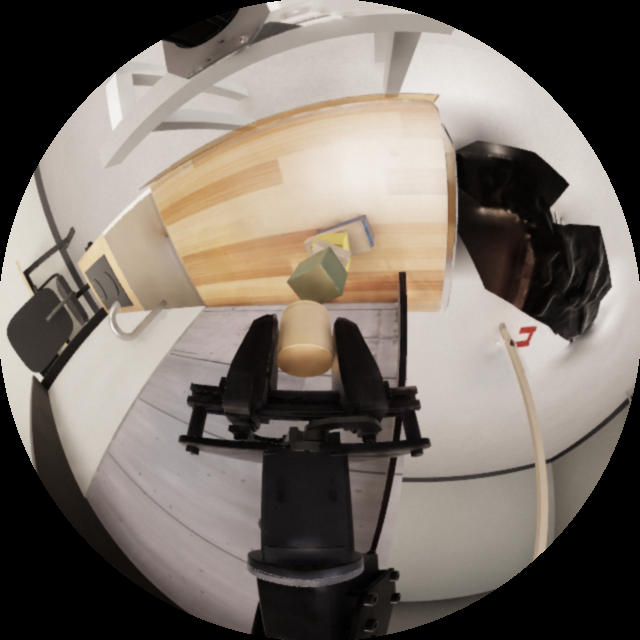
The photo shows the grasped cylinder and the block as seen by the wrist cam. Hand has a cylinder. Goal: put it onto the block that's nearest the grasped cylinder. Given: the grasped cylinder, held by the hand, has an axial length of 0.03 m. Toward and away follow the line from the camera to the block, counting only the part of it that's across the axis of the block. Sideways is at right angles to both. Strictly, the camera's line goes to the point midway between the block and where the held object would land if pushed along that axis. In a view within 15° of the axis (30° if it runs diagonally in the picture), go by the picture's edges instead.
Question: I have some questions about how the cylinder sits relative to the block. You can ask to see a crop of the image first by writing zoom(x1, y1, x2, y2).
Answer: zoom(240, 220, 410, 390)
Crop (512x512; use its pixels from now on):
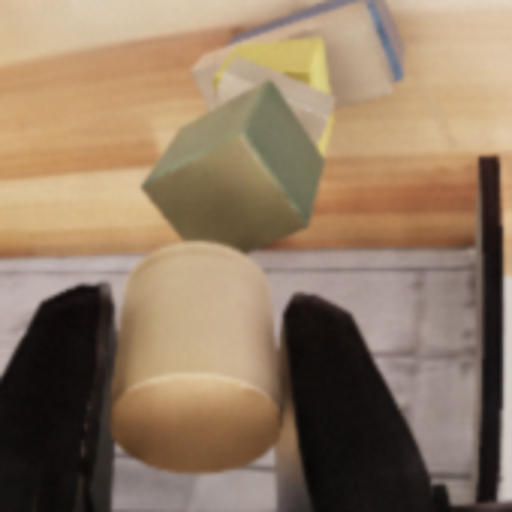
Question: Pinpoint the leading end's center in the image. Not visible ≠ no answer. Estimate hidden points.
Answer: (197, 297)
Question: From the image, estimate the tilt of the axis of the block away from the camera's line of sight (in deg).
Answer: 37°
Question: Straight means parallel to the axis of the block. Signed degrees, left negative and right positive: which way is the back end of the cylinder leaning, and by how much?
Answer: +15°
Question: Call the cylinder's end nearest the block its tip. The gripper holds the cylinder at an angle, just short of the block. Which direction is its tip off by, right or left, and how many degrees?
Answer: Left, 15 degrees
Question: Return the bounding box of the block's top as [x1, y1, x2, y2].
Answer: [137, 131, 310, 272]
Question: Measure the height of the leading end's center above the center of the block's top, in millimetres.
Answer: 30.8 mm
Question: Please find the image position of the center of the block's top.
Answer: (222, 207)
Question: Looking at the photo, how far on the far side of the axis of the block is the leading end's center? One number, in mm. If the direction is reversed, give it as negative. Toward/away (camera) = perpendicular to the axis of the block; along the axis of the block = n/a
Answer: -1.6
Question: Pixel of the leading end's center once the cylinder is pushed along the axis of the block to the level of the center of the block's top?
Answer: (236, 207)
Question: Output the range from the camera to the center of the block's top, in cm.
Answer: 15.1 cm
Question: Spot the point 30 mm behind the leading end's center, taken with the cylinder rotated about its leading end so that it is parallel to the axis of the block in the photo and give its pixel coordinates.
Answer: (145, 419)
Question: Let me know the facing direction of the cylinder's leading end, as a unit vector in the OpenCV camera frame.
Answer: [-0.03, -0.70, 0.71]
